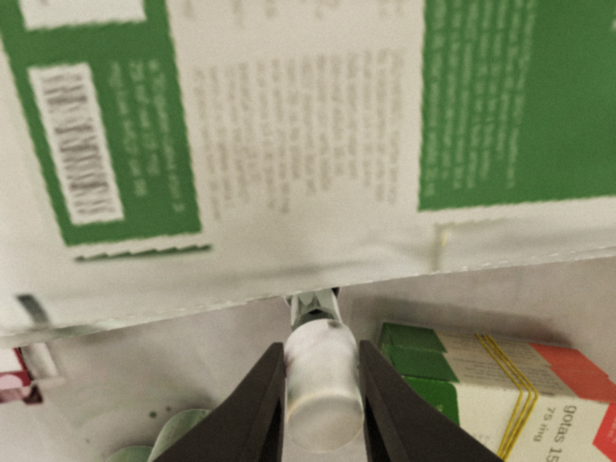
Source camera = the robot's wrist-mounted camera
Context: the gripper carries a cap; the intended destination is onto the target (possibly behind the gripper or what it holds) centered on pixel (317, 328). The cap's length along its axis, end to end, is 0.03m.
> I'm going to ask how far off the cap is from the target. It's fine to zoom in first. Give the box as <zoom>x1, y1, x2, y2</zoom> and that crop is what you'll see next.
<zoom>190, 232, 420, 462</zoom>
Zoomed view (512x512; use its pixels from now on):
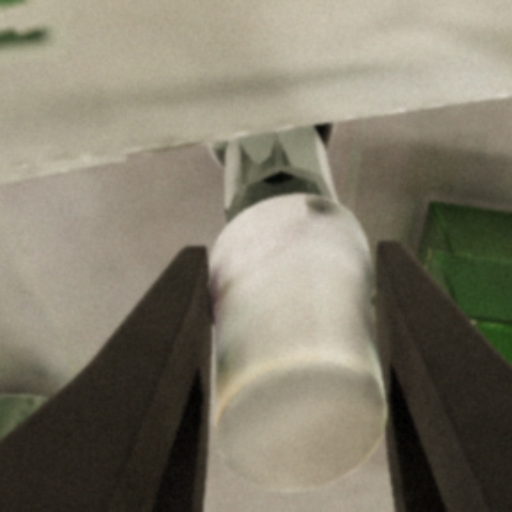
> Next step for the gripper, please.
Tilt the cap's rear end 3° nearer to the camera, pivoting on its leading end. Shift the cap 2 mm further from the camera. Then push it straight on.
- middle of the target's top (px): (282, 215)
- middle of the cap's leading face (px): (288, 258)
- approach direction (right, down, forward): [-0.03, -0.27, 0.96]
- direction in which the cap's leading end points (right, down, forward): [-0.02, -0.32, 0.95]
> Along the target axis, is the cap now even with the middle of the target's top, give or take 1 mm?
no
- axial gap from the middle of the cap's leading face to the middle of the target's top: 15 mm
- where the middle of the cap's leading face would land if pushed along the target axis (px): (282, 203)
